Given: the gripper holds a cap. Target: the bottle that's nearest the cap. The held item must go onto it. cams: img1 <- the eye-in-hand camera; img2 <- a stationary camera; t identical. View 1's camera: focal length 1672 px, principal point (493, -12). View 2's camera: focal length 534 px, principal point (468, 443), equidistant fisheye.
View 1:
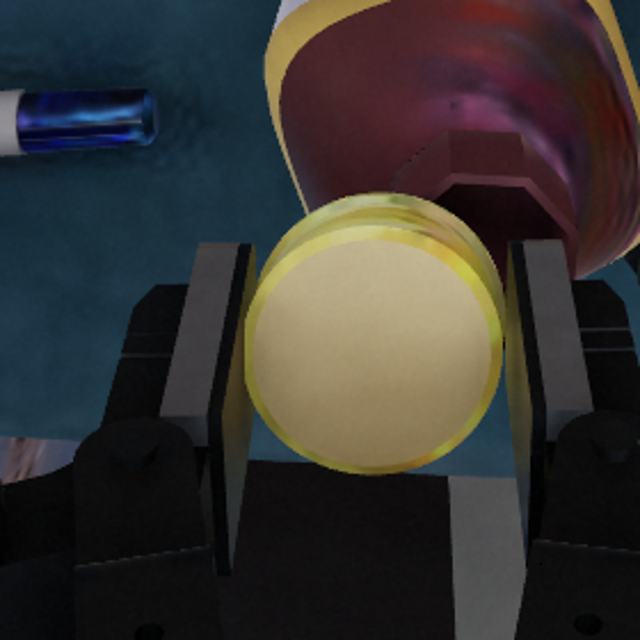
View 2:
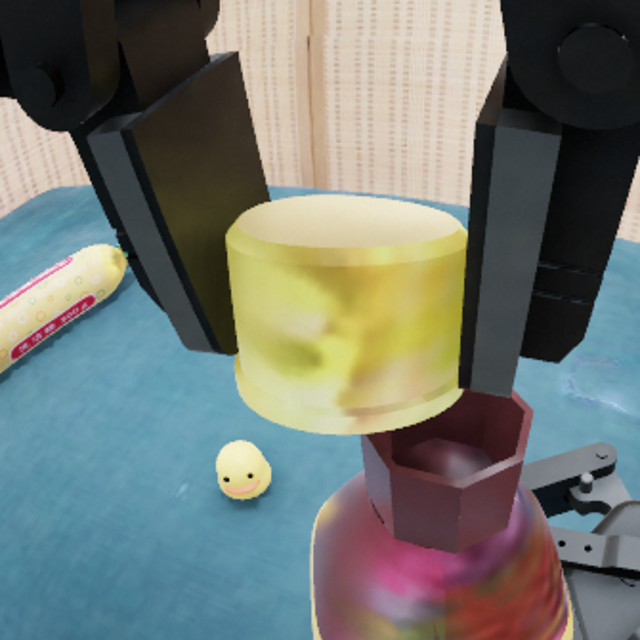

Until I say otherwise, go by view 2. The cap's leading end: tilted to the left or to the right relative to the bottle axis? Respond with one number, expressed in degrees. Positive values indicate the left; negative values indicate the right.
3.2
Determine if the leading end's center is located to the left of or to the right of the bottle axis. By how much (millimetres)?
left, 14.5 mm
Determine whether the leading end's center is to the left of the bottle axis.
yes
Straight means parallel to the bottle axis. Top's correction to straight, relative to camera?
11.9° toward the camera.
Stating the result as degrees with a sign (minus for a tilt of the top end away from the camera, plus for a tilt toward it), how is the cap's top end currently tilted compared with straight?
-11.9°
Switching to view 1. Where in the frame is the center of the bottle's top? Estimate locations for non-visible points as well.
(483, 263)
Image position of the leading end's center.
(380, 313)
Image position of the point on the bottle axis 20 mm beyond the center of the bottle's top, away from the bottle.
(490, 325)
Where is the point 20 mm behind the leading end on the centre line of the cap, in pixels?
(376, 348)
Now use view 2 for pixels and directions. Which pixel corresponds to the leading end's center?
(350, 371)
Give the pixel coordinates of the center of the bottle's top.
(448, 416)
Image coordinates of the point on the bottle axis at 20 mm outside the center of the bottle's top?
(455, 311)
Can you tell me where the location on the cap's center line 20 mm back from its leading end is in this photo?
(351, 236)
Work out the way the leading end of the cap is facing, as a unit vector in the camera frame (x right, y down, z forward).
[-0.10, 0.80, 0.59]
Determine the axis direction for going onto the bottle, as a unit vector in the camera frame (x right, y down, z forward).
[-0.07, 0.66, 0.75]
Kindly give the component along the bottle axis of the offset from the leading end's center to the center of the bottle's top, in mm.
9.2 mm
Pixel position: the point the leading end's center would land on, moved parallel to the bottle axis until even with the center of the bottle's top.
(356, 416)
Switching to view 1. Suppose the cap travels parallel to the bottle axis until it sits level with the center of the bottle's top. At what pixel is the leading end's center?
(381, 285)
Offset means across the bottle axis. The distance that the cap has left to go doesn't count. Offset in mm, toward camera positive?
-2.6 mm
